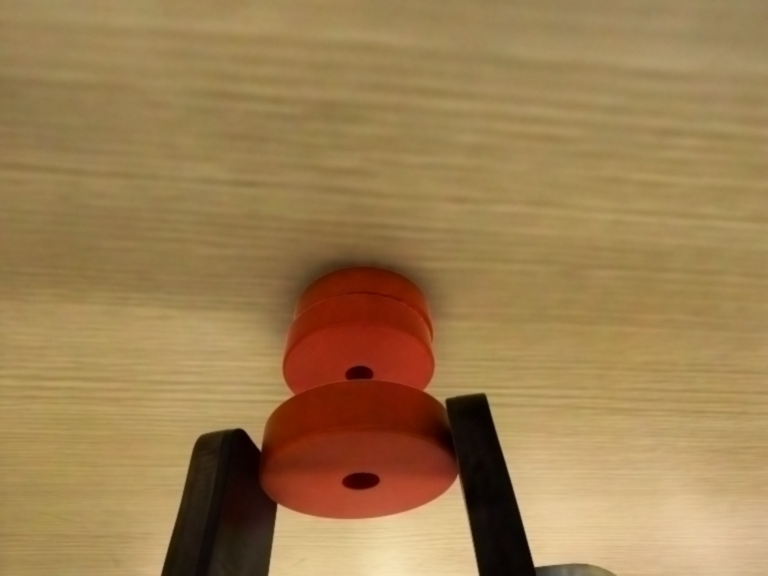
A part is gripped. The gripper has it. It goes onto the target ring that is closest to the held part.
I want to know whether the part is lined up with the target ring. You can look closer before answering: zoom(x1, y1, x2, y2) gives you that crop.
zoom(160, 170, 550, 560)
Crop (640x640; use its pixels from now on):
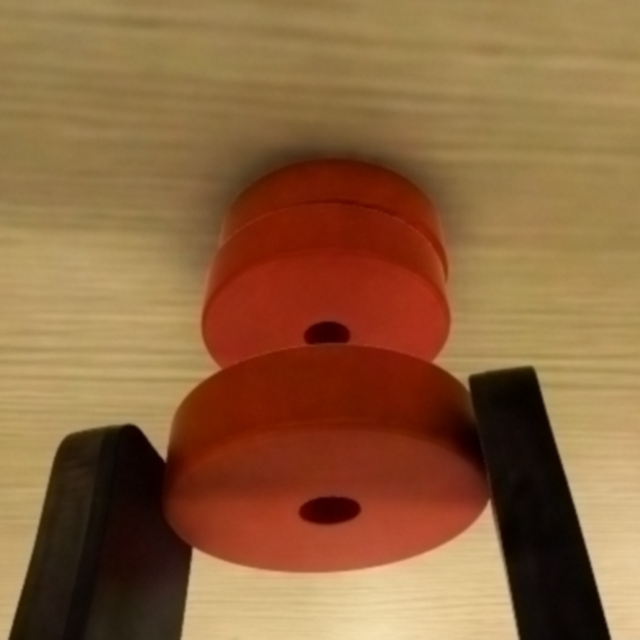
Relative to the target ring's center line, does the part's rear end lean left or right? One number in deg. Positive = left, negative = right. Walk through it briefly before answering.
Leading end at (326, 430)
10 mm back along its center line: (329, 513)
If it were straight, that would be at (328, 513)
The difference has a component of 1.0 px right
At about 9.13 px/mm, that's 1.0 / 9.13 = 0.1 mm
Its rear end leans asin(0.1 / 10) = 1° that way, so its leading end points left
So: -1
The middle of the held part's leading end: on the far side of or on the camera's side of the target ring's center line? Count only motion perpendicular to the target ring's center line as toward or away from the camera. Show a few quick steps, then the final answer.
Leading end at (326, 430), target ring at (327, 336)
Gap along the axis ≈ 20.6 mm
Pushed straight on, it lands at (324, 295)
Its miss has a component of 40.6 px towards the camera
Scale that way ≈ 4.37 px/mm
Offset = 40.6 / 4.37 = 9.3 mm
So: camera's side
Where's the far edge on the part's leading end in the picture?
(328, 499)
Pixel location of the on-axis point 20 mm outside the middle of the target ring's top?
(329, 464)
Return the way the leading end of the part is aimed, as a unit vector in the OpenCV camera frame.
[-0.06, -0.69, 0.72]
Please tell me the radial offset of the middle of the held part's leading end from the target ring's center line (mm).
9.3 mm
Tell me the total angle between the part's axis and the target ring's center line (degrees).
1 degree
